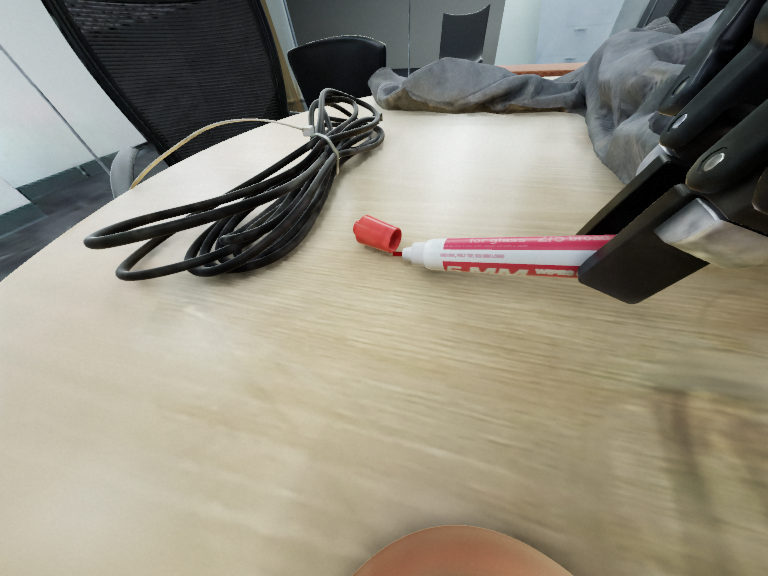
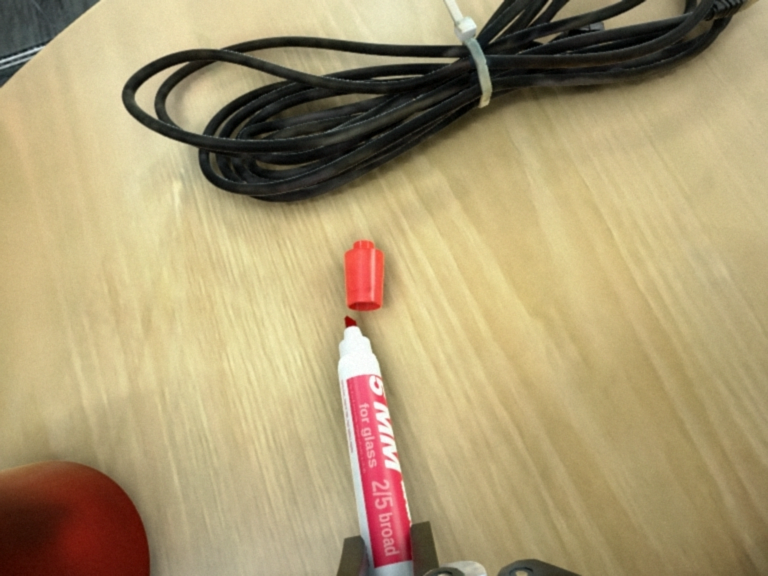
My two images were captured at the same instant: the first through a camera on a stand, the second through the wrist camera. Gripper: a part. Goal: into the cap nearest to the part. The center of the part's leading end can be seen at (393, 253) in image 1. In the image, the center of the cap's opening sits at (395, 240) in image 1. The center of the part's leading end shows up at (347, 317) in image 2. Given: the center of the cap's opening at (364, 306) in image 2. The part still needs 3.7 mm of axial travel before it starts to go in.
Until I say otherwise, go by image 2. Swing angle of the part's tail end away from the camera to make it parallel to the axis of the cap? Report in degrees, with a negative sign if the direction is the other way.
16
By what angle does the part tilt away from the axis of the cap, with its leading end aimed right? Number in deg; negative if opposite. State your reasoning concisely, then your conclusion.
Leading end at (347, 317)
50 mm back along its center line: (367, 430)
If it were straight, that would be at (347, 439)
The difference has a component of 20.0 px right
At about 2.61 px/mm, that's 20.0 / 2.61 = 7.7 mm
Its tail end leans asin(7.7 / 50) = 9° that way, so its leading end points left
Answer: -9
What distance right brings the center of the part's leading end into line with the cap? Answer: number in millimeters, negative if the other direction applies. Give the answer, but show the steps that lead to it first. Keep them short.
Leading end at (347, 317), cap at (364, 306)
Gap along the axis ≈ 3.7 mm
Pushed straight in, it lands at (348, 308)
Its miss has a component of 16.3 px left
Scale that way ≈ 2.34 px/mm
Offset = 16.3 / 2.34 = 7.0 mm
Answer: 7.0
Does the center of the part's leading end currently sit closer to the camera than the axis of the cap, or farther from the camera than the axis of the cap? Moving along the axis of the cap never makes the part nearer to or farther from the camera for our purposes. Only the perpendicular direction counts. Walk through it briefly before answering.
Image 2: leading end at (347, 317), cap at (364, 306)
Image 1: leading end at (393, 253), cap at (395, 240)
Let g be the gap along the axis, d the offset away from image 2's camera, and s the offset to the right in image 2
s ≈ -7.0 mm
In image 2 it looks 4.6 mm out along the axis: 0.96 g + 0.29 d + 0.01 s = 4.6
In image 1 it looks 7.1 mm across the axis (down is positive): 0.82 d - 0.57 s = 7.1
Solving: g = 3.7 mm, d = 3.8 mm
Answer: Farther
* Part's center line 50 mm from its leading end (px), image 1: (486, 255)
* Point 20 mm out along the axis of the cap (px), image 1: (425, 251)
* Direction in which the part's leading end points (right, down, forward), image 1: [-0.87, -0.09, 0.49]
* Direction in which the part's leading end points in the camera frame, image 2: [-0.19, -0.81, 0.55]
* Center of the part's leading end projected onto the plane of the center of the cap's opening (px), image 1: (388, 251)
